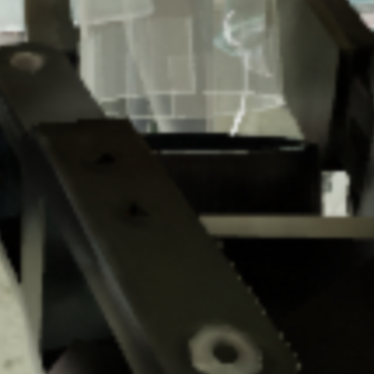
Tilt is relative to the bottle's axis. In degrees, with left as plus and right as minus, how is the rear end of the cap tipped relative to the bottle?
+2°
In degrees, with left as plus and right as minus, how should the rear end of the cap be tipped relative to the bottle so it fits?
-2°
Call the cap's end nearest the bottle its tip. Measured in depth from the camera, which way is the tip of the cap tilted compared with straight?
Toward the camera
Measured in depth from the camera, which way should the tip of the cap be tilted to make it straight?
Away from the camera
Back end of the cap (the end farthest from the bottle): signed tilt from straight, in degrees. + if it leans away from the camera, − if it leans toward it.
10°
